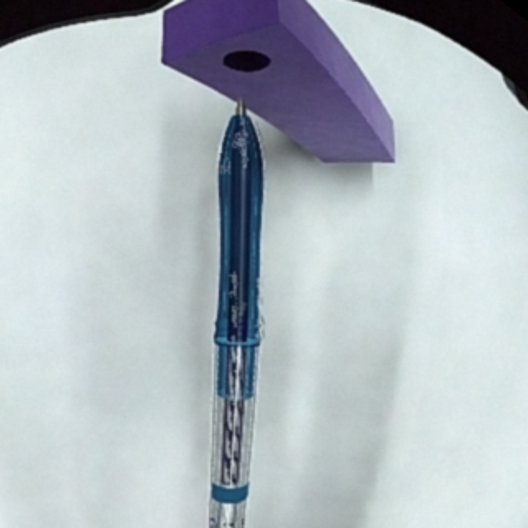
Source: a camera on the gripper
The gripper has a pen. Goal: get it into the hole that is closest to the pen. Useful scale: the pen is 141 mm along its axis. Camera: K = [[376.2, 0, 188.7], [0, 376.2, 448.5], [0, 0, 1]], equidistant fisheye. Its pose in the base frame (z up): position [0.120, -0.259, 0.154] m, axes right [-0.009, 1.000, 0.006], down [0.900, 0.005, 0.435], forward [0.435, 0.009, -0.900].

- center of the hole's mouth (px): [247, 61]
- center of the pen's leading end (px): [240, 96]
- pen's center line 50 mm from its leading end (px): [238, 318]
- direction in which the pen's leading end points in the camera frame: [0.00, -0.89, -0.45]
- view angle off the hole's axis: 57 degrees
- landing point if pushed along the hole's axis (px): [239, 52]

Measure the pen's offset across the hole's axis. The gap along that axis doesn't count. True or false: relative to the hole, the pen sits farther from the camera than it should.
False

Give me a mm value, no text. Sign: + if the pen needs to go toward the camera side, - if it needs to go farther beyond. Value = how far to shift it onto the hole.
-4.5

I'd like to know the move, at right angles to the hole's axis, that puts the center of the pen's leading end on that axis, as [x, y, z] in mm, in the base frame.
[0.0, 2.2, -4.2]

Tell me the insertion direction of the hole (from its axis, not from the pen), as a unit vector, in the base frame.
[-1.00, 0.00, 0.00]

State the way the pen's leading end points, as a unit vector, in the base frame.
[-1.00, 0.00, 0.02]

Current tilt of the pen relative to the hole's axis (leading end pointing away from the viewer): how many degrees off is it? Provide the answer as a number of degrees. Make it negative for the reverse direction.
-1

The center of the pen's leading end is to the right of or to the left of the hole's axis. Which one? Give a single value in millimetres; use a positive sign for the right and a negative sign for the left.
-1.6

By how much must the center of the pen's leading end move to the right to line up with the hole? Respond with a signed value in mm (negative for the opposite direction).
1.6
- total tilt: 1 degree
